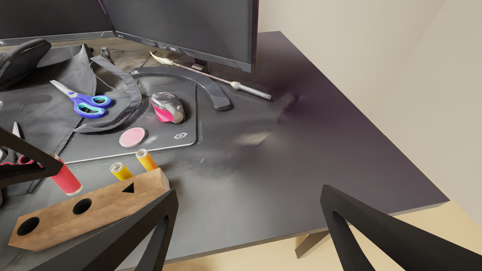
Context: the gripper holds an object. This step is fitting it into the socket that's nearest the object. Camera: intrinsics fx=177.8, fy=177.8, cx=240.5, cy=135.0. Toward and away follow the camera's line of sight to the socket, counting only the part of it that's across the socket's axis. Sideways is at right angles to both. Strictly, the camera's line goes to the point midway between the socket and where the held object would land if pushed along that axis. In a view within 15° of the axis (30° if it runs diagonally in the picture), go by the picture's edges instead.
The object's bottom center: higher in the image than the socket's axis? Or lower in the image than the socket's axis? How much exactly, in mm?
higher, 10.4 mm
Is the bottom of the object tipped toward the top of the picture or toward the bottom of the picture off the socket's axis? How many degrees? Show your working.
Bottom at [74, 190]
30 mm back along its center line: [61, 174]
If it were straight, that would be at [57, 178]
The difference has a component of 5.9 px toward the top of the picture
At about 1.1 px/mm, that's 5.9 / 1.1 = 5.4 mm
Its tail end leans asin(5.4 / 30) = 10° that way, so its bottom points toward the bottom of the picture
=> down, 10°
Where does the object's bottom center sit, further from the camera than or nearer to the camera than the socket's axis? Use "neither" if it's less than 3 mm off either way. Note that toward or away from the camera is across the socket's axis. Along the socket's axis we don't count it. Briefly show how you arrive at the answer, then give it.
Bottom at [74, 190], socket at [82, 206]
Gap along the axis ≈ 30.4 mm
Pushed straight in, it lands at [89, 199]
Its miss has a component of 0.6 px nearer to the camera
Scale that way ≈ 0.54 px/mm
Offset = 0.6 / 0.54 = 1.1 mm
=> neither
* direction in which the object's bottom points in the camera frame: [-0.02, 0.80, 0.60]
